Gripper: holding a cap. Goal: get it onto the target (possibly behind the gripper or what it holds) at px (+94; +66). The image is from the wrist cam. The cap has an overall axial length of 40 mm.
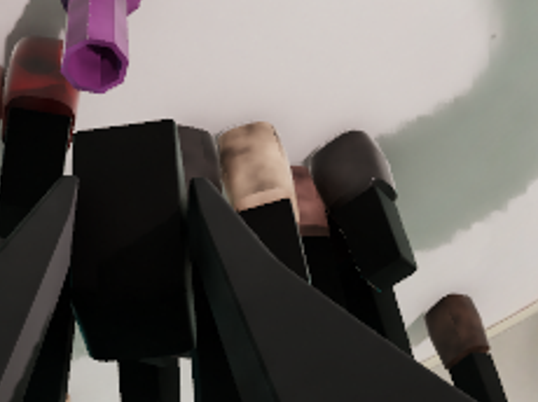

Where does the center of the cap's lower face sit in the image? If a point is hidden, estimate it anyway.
(130, 165)

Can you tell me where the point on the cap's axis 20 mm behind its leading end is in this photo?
(133, 238)

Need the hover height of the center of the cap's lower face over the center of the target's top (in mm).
24.8

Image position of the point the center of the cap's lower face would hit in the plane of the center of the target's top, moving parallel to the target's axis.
(127, 88)

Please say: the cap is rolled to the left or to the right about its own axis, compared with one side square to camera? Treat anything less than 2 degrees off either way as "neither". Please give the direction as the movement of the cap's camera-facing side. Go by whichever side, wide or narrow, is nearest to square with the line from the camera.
left

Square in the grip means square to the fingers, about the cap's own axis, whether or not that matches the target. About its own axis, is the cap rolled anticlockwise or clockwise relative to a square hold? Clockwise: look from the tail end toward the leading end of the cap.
anticlockwise

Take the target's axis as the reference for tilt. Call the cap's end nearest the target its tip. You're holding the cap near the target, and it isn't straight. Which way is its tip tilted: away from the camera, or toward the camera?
away

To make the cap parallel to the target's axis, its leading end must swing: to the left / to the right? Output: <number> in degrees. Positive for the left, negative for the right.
1

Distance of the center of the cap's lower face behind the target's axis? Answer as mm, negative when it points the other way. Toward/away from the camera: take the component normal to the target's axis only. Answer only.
6.0

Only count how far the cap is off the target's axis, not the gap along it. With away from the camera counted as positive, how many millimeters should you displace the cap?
-6.0 mm
